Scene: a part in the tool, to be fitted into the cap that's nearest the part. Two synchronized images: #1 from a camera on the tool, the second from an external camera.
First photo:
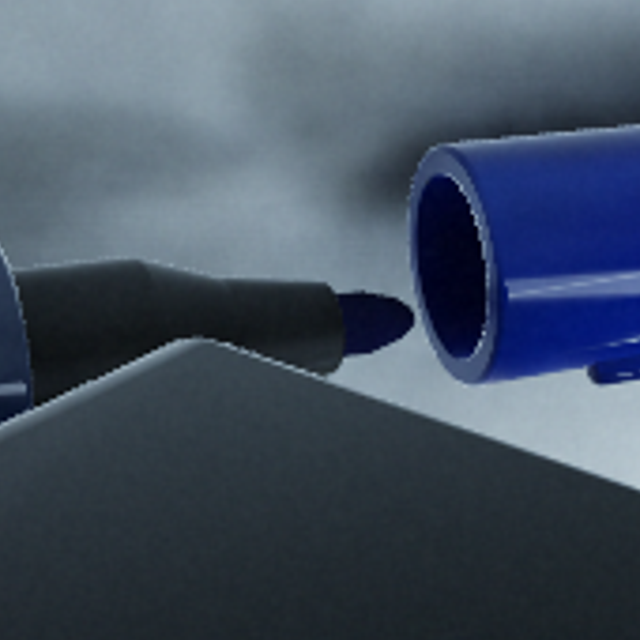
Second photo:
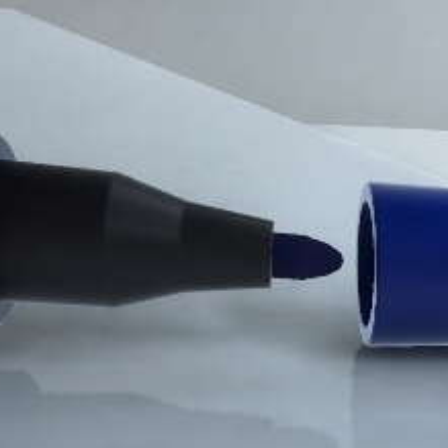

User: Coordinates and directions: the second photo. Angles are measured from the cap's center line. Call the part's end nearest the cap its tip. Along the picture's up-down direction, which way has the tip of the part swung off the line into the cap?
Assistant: Downward
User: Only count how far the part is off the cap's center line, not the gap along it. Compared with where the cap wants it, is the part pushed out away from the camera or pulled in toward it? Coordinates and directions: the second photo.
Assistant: Pulled in
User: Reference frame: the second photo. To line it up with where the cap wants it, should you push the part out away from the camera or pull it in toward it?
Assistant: Push out
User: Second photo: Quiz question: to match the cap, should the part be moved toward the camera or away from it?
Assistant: Away from it
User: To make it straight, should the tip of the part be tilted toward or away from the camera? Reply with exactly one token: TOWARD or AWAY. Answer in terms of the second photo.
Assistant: AWAY
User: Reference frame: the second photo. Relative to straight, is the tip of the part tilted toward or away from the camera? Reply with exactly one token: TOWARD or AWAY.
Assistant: TOWARD
